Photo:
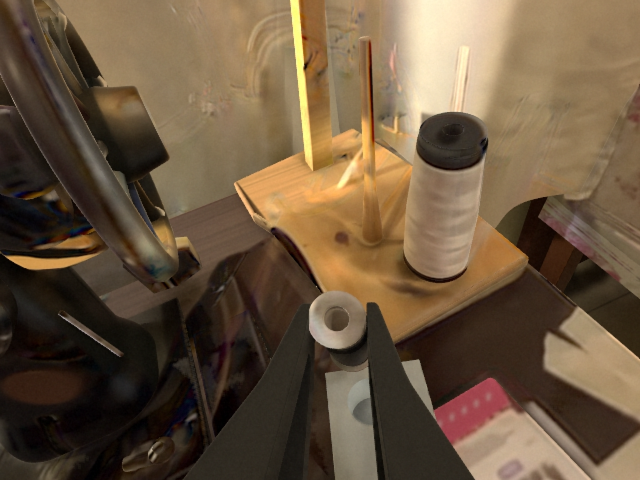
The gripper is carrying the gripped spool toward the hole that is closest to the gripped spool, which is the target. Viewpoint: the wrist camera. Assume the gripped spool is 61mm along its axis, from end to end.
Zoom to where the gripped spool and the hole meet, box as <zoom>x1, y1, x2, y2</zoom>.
<zoom>230, 120, 550, 440</zoom>
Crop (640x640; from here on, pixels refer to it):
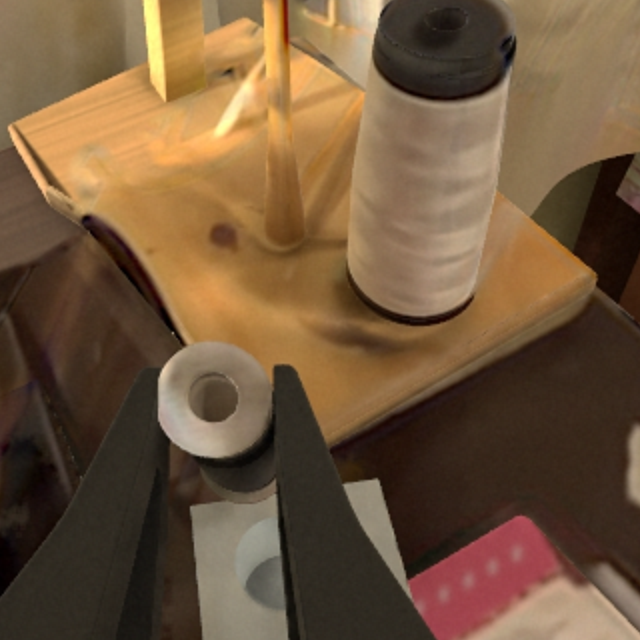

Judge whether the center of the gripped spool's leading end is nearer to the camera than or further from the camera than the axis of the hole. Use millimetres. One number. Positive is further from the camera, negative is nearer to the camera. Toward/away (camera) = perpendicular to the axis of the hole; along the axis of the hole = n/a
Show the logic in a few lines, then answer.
Leading end at x=244, y=458, hole at x=283, y=561
Gap along the axis ≈ 35.3 mm
Pushed straight in, it lands at x=256, y=524
Its miss has a component of 40.0 px further from the camera
Scale that way ≈ 4.0 px/mm
Offset = 40.0 / 4.0 = 10.0 mm
Final answer: 10.0

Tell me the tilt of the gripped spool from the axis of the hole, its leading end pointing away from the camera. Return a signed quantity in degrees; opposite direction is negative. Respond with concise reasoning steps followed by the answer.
Leading end at x=244, y=458
50 mm back along its center line: x=217, y=415
If it were straight, that would be at x=219, y=321
The difference has a component of 82.5 px nearer to the camera
At about 4.94 px/mm, that's 82.5 / 4.94 = 16.7 mm
Its top leans asin(16.7 / 50) = 20° that way, so its leading end points further from the camera
Final answer: 20

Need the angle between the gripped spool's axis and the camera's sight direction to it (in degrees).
9
